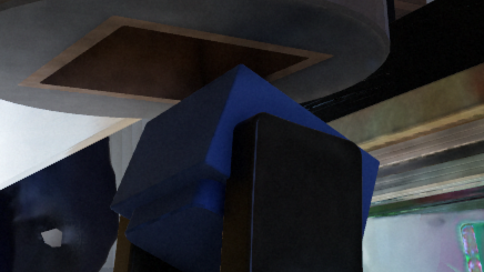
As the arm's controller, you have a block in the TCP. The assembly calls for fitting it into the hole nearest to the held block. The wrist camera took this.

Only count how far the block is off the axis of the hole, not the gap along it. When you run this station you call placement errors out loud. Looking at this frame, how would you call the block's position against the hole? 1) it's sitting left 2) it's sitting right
2

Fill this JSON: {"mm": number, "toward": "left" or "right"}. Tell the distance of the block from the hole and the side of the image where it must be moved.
{"mm": 15, "toward": "left"}

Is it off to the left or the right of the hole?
right

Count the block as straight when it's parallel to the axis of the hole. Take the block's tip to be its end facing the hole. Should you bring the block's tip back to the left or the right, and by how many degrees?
The left, 19°

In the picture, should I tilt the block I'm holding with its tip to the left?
Yes

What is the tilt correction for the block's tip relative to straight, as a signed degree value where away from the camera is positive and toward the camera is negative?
-21°

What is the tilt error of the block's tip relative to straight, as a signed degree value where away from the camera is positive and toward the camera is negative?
+21°

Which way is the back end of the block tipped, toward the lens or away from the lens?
Toward the lens

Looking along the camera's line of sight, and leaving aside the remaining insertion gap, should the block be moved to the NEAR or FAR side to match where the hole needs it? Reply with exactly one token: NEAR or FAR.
NEAR

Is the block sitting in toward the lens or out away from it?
out
